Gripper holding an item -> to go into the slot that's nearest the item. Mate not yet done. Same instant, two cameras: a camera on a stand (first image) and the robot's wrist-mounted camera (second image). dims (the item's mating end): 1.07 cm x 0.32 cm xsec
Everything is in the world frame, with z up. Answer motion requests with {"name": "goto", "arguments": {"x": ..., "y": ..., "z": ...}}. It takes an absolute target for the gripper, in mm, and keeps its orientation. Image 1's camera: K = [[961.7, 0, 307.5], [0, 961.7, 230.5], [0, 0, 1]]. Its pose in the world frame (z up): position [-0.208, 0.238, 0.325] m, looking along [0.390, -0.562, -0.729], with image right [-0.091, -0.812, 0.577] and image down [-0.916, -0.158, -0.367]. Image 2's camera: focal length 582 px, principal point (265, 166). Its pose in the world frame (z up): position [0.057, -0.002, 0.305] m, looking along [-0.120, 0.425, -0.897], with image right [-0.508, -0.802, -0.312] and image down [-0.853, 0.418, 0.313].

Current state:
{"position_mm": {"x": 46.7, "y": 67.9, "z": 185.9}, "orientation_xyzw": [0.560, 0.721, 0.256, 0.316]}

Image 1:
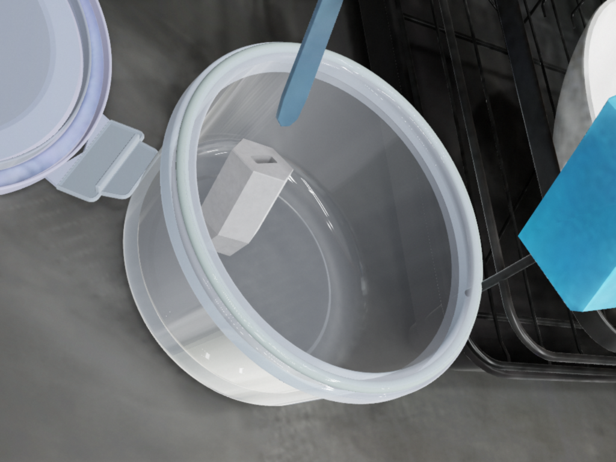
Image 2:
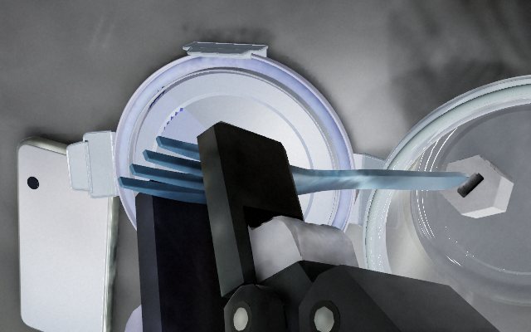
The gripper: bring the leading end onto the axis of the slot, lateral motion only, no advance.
{"name": "goto", "arguments": {"x": 46.9, "y": 68.2, "z": 185.8}}
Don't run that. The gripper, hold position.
{"name": "goto", "arguments": {"x": 46.7, "y": 67.9, "z": 185.9}}
